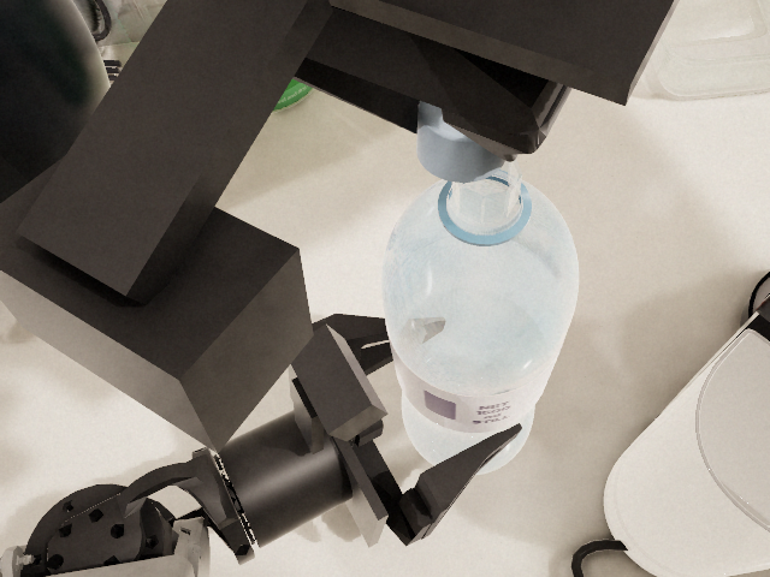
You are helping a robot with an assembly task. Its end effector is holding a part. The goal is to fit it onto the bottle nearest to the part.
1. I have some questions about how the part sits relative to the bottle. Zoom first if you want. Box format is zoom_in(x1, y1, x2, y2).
zoom_in(380, 70, 560, 250)
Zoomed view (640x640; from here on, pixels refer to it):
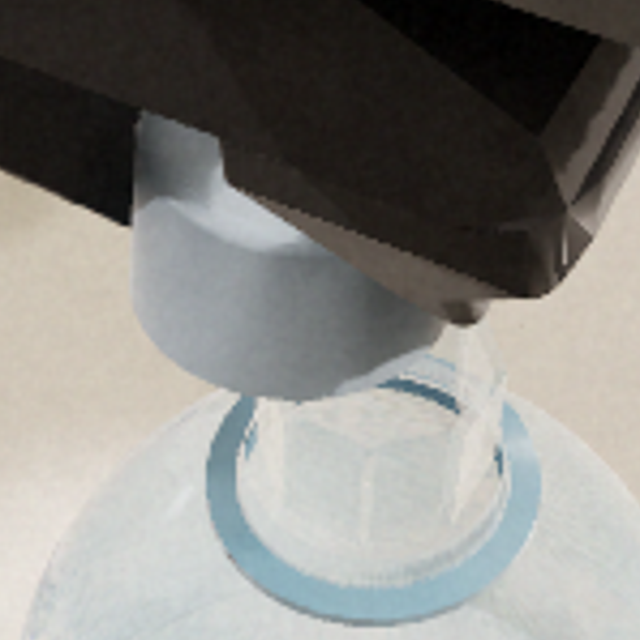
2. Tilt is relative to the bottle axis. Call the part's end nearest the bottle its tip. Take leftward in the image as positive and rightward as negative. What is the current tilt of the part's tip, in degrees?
2°
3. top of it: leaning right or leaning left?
right
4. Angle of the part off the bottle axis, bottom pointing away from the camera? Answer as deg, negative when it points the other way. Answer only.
-6
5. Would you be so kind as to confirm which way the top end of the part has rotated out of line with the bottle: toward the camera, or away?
Away
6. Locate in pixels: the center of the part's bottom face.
(291, 280)
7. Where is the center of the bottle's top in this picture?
(381, 360)
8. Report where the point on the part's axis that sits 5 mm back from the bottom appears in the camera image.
(294, 238)
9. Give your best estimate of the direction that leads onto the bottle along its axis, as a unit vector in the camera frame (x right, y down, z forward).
[0.09, 0.46, 0.88]
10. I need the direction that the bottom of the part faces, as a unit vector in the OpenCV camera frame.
[0.03, 0.55, 0.83]
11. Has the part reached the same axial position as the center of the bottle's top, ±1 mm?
No
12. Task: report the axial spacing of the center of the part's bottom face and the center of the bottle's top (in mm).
11
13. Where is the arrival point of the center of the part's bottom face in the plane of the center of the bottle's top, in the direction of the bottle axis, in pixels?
(288, 358)
